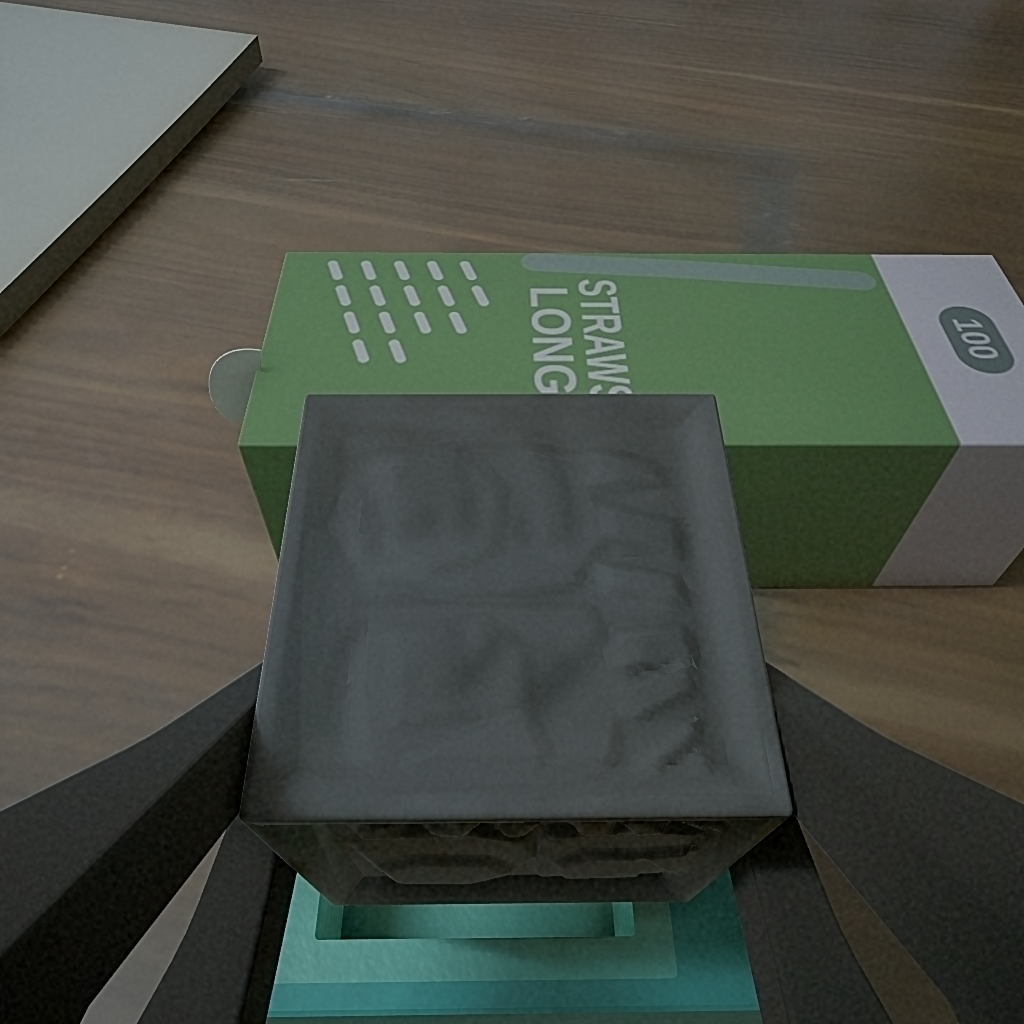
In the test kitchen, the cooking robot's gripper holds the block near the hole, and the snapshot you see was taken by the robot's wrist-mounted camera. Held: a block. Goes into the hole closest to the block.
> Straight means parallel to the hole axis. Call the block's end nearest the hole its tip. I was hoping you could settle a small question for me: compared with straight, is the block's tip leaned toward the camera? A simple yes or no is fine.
No

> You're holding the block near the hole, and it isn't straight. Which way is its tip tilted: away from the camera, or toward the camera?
away

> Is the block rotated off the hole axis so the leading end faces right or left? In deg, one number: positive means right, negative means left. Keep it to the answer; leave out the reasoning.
0

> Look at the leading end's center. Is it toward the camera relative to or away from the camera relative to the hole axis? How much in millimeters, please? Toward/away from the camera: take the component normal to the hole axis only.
toward, 0.5 mm
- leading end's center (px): (509, 728)
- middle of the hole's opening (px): (477, 780)
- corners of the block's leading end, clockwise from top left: (361, 586), (653, 584), (690, 902), (331, 906)
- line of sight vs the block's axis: 19 deg
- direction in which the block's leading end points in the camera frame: [-0.01, 0.54, 0.84]
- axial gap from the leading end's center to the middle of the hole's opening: 24.4 mm
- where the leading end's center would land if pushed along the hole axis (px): (507, 782)
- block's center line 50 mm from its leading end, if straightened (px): (515, 551)
